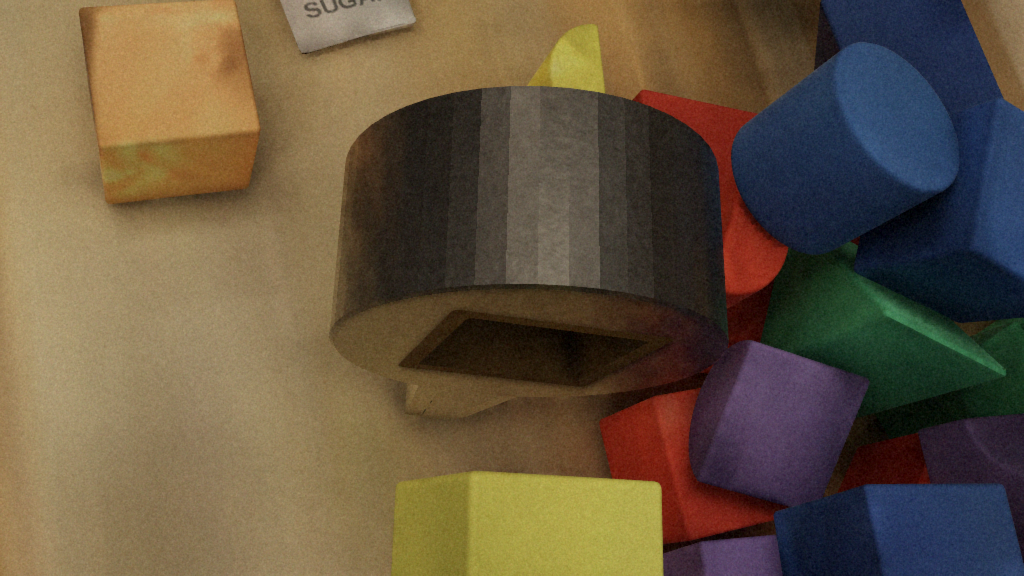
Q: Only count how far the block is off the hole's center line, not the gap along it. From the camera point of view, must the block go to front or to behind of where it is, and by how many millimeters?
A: To behind, 15 mm

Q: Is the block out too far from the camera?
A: No

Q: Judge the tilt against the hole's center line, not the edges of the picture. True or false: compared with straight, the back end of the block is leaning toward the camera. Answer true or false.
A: false
